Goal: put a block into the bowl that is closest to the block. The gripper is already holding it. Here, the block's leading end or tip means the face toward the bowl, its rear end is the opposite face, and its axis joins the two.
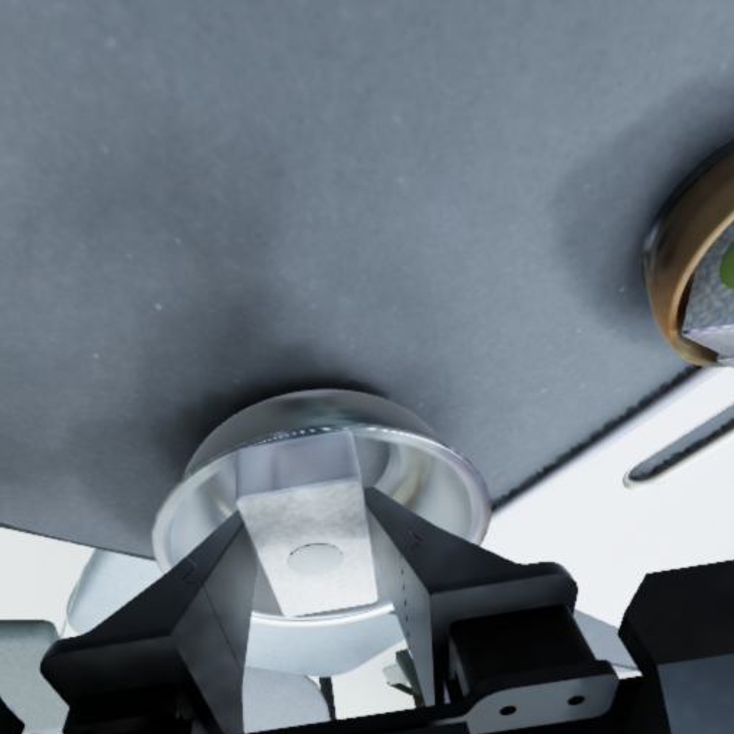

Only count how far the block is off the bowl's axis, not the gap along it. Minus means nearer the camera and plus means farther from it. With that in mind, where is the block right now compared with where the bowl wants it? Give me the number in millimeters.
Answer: -26 mm

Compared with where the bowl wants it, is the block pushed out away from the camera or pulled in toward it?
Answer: Pulled in

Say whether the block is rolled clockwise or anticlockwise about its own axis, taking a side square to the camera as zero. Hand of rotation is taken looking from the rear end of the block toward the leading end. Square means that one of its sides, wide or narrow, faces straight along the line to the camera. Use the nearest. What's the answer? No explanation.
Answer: Anticlockwise

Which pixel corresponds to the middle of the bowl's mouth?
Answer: (323, 548)

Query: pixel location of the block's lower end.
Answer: (311, 510)

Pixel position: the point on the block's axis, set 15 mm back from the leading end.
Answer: (315, 544)

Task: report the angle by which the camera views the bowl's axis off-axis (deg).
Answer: 55

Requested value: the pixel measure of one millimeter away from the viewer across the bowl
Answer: 1.5

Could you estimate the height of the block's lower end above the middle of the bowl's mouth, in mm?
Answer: 2

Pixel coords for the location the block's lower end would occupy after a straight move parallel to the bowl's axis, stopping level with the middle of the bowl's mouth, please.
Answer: (310, 506)

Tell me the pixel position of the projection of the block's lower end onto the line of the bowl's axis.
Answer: (324, 551)

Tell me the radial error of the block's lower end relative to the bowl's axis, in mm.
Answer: 27
